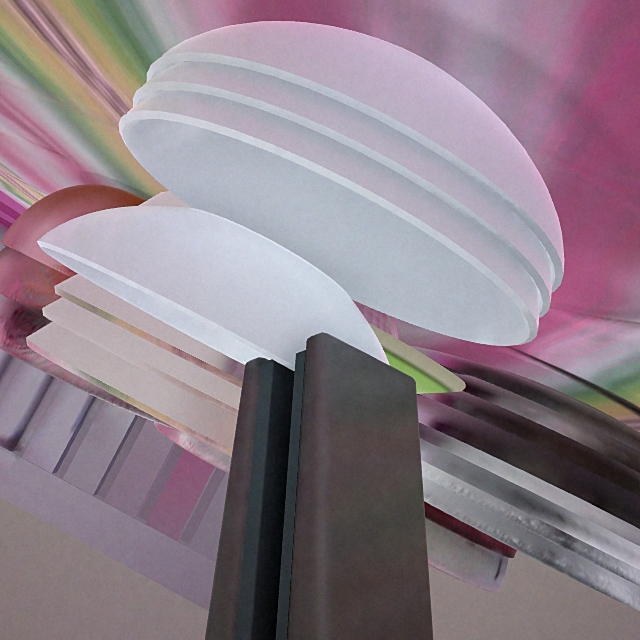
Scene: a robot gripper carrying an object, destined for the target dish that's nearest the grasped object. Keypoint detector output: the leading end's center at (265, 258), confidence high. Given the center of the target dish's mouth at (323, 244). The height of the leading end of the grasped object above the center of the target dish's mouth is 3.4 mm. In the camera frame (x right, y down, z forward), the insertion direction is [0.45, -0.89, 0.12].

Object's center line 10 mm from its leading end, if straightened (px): (242, 302)

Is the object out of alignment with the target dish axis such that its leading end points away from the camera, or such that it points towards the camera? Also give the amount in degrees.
1° away

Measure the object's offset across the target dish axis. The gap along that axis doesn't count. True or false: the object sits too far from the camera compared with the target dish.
True

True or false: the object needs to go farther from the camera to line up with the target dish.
False
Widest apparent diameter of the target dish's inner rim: 444 px
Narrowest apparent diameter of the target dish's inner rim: 95 px

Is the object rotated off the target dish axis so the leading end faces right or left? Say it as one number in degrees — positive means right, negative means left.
+1
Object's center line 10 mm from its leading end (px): (242, 301)
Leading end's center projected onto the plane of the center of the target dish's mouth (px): (273, 244)
